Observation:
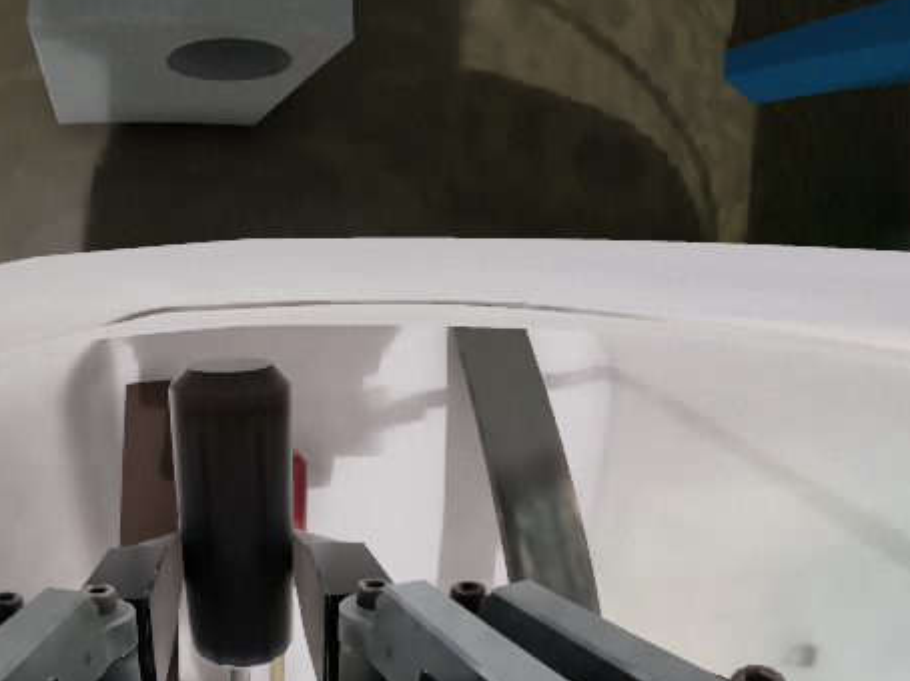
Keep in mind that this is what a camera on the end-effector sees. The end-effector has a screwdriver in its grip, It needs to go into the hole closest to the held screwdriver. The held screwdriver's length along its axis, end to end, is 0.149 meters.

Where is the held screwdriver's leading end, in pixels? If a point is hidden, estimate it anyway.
(230, 363)
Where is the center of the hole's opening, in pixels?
(229, 61)
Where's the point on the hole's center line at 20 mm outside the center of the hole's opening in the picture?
(228, 144)
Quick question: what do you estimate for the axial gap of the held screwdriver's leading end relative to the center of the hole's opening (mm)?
69 mm
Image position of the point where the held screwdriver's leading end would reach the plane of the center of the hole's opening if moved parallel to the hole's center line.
(229, 59)
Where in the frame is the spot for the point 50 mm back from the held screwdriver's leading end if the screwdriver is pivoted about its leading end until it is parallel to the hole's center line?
(234, 561)
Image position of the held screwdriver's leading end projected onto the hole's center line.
(229, 362)
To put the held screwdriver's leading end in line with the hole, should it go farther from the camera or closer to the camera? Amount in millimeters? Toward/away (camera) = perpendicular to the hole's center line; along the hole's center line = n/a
farther, 2 mm
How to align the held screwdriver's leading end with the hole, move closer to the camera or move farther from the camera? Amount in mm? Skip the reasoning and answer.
farther, 2 mm
